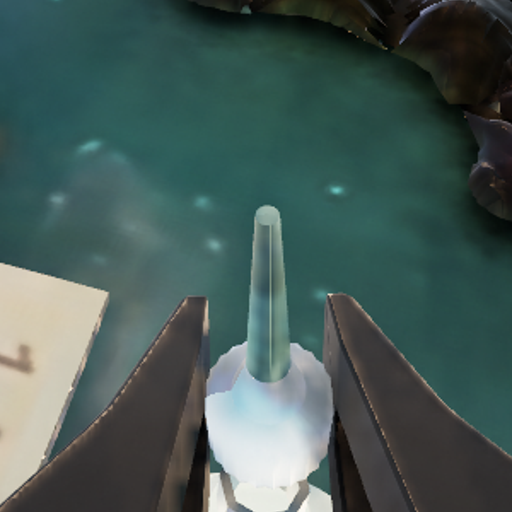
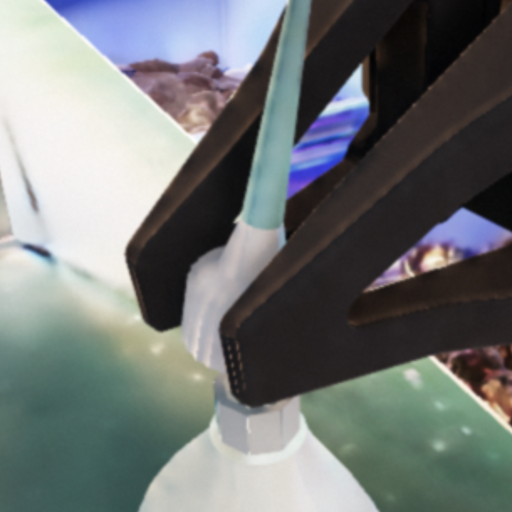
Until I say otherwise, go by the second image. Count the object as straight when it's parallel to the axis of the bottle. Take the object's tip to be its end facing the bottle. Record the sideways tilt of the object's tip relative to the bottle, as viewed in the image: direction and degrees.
Left, 10.2°
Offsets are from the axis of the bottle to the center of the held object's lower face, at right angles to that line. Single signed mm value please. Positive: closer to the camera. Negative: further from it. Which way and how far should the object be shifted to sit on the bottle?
-1.7
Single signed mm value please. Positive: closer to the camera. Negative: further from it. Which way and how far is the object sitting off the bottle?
1.7
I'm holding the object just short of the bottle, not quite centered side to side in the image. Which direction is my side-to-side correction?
Rightward.
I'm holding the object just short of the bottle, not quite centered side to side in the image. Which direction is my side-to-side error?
Leftward.
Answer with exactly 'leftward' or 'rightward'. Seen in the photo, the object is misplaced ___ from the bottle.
leftward
